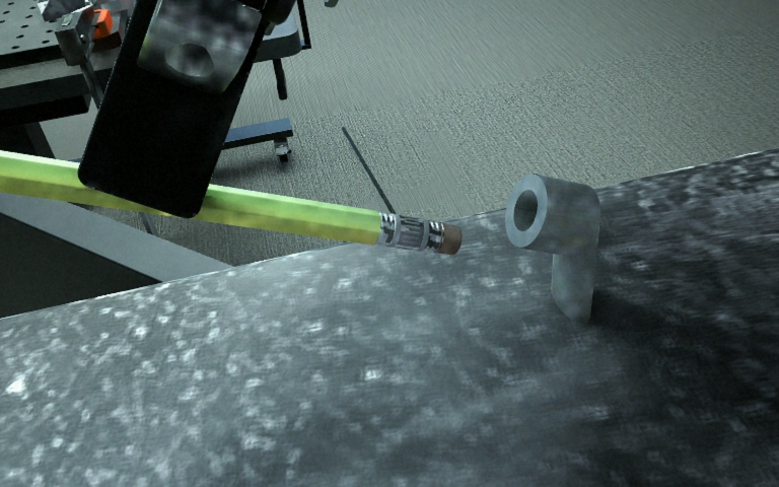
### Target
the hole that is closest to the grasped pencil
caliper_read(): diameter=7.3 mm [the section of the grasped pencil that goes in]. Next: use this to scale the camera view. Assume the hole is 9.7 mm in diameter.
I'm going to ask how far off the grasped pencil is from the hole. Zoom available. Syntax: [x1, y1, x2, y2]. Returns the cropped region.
[280, 80, 590, 390]
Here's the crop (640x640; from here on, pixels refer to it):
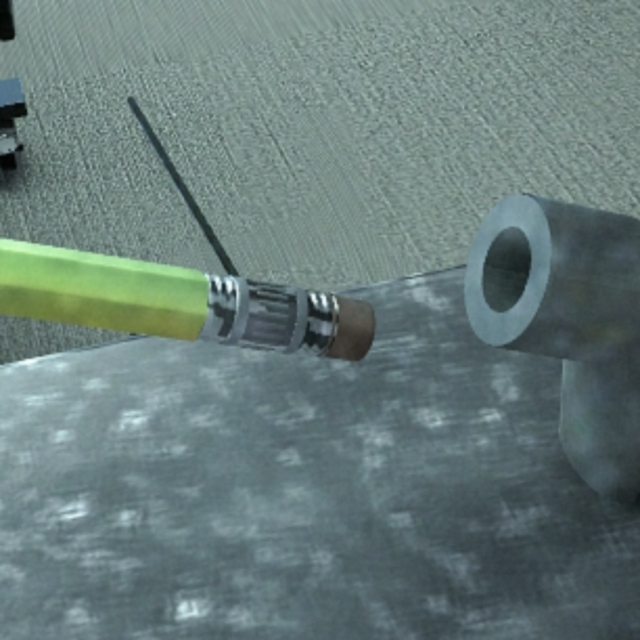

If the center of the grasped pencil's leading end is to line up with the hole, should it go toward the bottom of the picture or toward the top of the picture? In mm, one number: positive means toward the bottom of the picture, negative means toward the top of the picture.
-9

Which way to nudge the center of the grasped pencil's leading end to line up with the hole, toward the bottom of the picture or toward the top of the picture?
up
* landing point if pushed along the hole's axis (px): [484, 351]
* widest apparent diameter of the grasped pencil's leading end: 63 px
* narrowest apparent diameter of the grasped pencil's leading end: 27 px
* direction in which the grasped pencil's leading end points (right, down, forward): [0.93, 0.13, 0.35]
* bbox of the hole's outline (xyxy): [481, 226, 531, 312]

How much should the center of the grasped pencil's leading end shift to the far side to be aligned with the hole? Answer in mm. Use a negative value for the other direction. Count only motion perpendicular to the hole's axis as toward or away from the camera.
-1

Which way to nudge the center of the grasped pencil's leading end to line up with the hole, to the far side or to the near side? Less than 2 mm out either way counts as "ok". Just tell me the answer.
ok
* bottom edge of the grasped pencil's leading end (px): [358, 362]
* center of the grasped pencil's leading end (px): [363, 331]
